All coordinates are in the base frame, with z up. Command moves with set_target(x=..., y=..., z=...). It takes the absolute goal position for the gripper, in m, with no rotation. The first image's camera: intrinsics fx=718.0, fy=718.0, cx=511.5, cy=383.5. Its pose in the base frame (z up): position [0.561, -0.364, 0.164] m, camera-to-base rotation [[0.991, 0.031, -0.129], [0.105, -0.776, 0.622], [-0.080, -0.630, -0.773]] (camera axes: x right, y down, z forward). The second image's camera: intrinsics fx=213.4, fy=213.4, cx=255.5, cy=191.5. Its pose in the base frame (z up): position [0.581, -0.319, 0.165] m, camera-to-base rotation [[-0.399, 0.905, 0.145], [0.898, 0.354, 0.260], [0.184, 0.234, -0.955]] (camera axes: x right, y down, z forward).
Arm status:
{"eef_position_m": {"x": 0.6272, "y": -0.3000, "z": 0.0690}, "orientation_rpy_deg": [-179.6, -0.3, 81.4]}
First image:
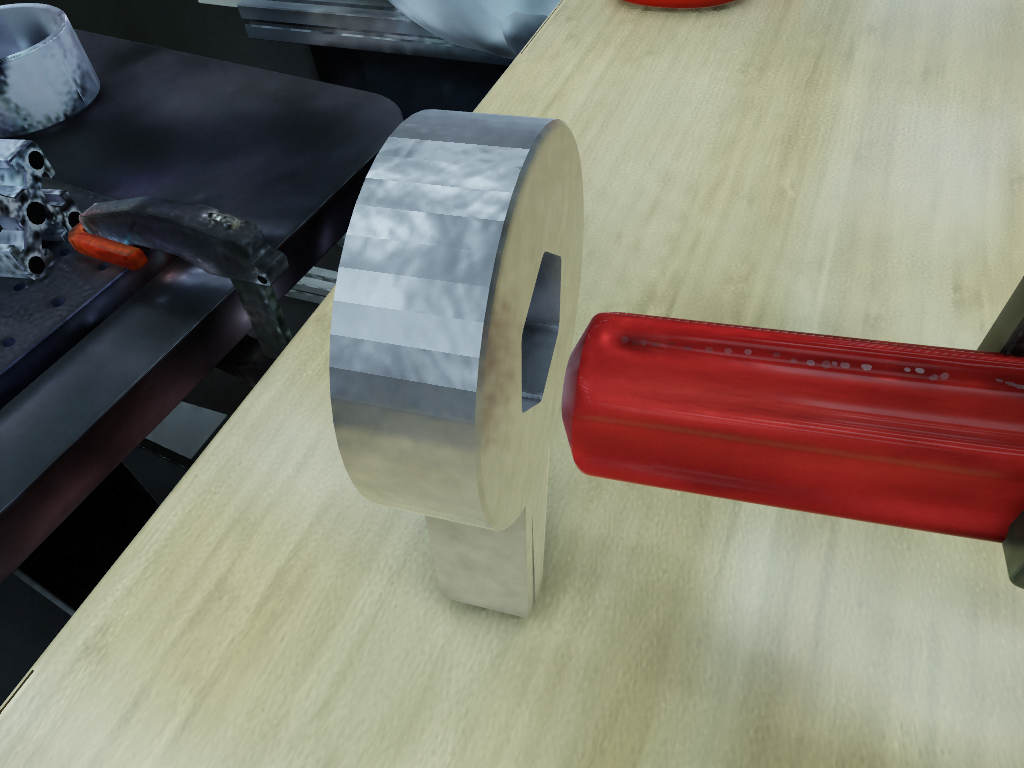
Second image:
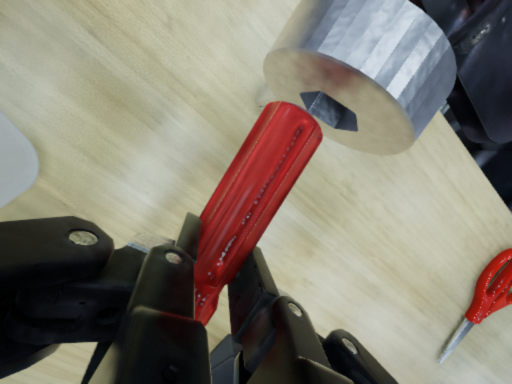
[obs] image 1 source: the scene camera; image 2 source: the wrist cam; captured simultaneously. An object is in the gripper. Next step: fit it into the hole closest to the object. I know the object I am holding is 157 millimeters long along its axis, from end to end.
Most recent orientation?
[-179.6, -0.3, 81.4]

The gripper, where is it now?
{"x": 0.6272, "y": -0.3000, "z": 0.0690}
